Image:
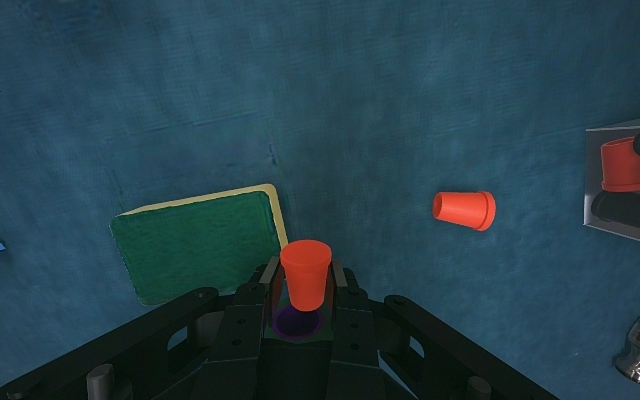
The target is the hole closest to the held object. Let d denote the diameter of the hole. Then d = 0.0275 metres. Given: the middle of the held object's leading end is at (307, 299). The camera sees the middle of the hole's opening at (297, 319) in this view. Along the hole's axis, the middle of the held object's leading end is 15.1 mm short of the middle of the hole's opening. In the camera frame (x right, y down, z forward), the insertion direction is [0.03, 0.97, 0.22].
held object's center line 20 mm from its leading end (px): (306, 271)
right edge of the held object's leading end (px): (323, 298)
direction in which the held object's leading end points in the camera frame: [0.01, 0.95, 0.31]
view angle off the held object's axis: 50°
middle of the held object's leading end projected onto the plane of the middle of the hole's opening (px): (308, 321)
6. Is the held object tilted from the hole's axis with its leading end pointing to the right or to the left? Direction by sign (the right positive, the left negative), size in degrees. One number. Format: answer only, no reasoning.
-1
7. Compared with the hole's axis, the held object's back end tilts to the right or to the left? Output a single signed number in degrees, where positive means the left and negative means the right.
-1
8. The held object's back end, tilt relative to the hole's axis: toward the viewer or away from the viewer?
toward
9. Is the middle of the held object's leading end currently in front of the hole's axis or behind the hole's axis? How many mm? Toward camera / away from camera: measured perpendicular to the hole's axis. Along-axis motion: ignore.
2 mm in front
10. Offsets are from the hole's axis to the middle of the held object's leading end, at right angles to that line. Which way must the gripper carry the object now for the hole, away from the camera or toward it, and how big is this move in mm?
Away from the camera, 2 mm.
